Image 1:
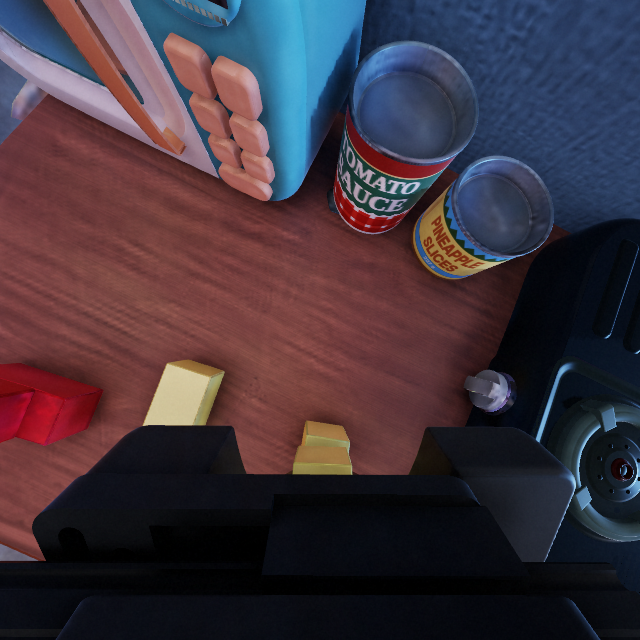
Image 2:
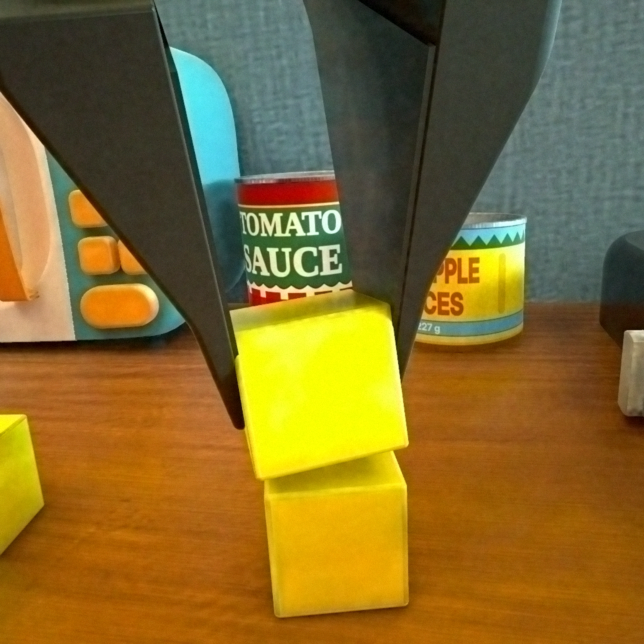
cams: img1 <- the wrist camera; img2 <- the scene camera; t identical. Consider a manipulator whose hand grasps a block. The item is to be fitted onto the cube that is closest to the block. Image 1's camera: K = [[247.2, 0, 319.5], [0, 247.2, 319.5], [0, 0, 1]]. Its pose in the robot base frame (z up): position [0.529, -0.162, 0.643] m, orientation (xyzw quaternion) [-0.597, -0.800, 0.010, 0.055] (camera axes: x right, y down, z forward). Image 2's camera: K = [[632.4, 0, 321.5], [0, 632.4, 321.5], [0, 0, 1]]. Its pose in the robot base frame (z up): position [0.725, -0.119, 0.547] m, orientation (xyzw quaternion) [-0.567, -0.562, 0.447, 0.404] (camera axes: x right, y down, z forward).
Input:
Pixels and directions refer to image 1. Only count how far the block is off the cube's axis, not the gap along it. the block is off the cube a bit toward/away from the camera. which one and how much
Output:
away, 2 mm
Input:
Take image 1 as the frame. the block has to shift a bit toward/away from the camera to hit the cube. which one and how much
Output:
toward, 2 mm
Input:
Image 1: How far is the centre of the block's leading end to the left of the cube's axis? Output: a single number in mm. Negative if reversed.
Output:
3
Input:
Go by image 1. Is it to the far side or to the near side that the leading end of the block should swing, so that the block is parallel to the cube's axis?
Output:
Near side
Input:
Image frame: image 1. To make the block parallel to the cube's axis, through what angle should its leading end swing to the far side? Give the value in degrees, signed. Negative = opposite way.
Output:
-7.1
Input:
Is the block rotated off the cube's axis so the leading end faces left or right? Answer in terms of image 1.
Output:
Right
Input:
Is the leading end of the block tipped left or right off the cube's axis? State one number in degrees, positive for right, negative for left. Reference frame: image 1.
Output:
3.0
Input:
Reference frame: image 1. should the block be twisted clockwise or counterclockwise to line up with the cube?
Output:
clockwise
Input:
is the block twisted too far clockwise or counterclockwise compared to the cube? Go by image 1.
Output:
counterclockwise
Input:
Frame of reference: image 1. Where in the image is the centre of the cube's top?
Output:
(324, 462)
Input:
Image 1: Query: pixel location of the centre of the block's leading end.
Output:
(321, 471)
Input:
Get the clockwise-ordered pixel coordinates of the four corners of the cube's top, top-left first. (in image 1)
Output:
(306, 434), (350, 441), (343, 489), (297, 483)
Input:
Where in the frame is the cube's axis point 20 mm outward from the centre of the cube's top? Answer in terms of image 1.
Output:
(328, 479)
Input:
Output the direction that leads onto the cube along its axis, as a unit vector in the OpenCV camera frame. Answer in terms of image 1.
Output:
[-0.08, 0.08, 0.99]
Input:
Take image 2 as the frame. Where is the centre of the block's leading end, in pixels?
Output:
(320, 440)
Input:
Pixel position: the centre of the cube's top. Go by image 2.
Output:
(329, 455)
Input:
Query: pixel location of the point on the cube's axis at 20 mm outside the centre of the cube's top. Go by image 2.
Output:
(325, 371)
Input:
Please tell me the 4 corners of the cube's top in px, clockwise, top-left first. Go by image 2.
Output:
(264, 432), (383, 422), (408, 484), (263, 497)
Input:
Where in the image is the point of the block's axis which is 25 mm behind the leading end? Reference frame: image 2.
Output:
(302, 327)
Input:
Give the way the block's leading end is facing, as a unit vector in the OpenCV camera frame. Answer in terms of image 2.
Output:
[0.15, 0.97, 0.18]
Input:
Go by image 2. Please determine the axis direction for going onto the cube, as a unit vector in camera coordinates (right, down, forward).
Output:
[0.05, 0.96, 0.27]
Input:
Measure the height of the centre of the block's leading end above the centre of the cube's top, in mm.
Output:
5 mm
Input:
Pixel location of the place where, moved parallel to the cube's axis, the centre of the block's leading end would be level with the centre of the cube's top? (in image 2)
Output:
(321, 463)
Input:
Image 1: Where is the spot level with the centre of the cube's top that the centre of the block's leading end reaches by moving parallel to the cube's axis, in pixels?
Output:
(320, 466)
